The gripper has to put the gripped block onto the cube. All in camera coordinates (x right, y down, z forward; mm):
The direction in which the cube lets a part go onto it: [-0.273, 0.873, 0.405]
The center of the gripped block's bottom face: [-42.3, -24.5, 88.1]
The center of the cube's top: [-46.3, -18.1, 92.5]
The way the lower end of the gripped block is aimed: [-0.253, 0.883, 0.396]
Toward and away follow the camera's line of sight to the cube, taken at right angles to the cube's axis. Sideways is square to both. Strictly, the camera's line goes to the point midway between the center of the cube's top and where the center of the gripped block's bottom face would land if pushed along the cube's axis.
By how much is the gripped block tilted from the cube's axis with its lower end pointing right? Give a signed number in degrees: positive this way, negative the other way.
1

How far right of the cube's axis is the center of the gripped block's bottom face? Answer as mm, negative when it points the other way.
1.2

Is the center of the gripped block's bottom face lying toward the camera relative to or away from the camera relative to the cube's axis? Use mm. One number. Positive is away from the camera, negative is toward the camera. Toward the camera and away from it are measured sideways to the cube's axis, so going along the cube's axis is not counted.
-1.9

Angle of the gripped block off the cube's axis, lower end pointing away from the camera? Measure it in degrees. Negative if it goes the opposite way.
-1
